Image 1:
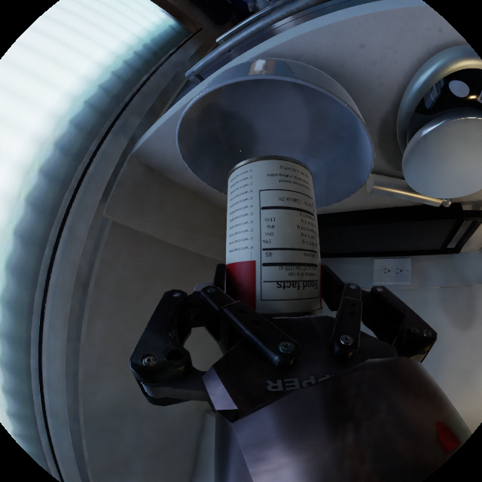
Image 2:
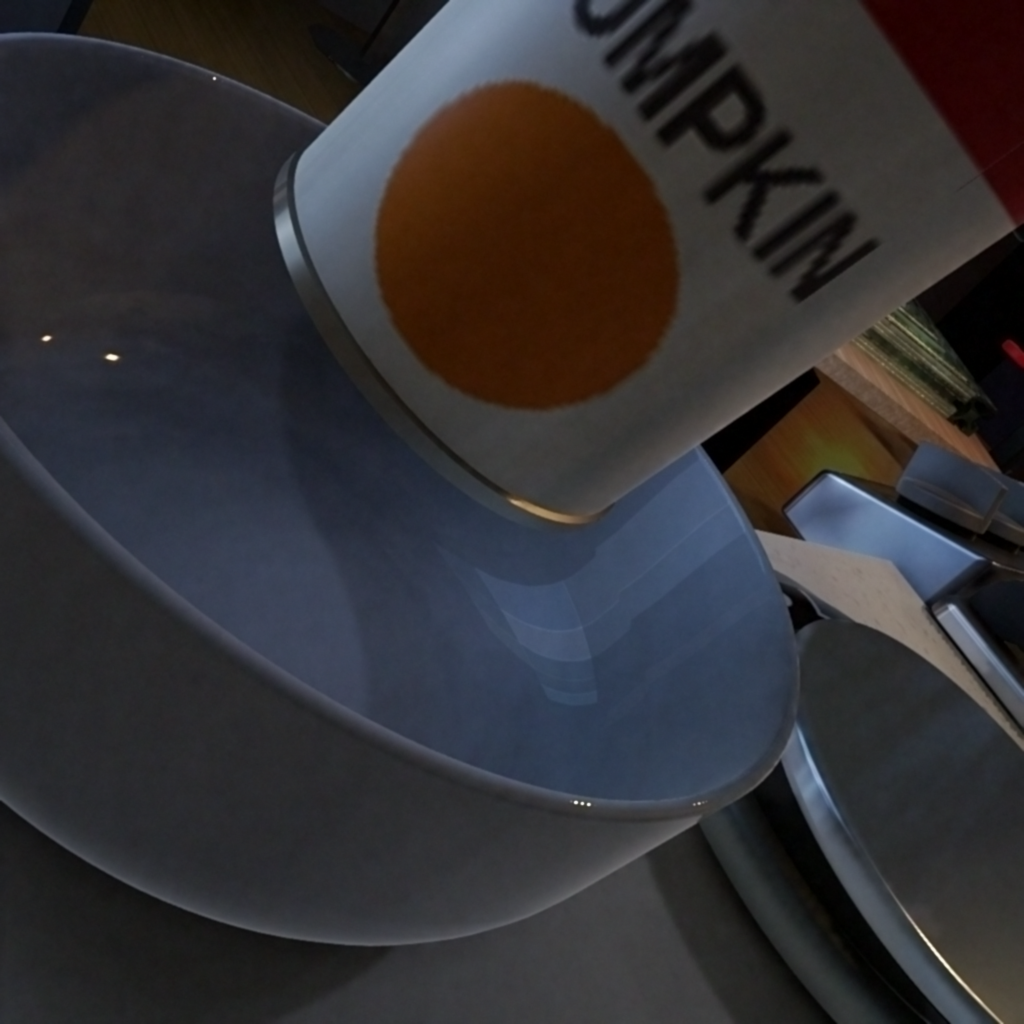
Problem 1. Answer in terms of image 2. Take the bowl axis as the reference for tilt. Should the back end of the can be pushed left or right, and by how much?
Left, 10.4°
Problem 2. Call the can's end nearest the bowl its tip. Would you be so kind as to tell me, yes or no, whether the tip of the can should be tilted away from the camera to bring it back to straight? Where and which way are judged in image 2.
No
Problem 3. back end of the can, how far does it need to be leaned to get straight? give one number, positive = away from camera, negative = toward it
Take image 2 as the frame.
+2.5°
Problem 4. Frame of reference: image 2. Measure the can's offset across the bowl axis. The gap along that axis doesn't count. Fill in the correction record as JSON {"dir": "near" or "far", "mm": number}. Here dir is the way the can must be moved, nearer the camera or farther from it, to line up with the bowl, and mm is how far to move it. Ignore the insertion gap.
{"dir": "far", "mm": 7}
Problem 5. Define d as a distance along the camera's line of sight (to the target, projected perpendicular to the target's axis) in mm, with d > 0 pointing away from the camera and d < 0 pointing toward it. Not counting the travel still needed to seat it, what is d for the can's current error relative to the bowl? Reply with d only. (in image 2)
-7
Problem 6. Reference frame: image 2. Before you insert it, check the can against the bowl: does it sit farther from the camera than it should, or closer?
Closer
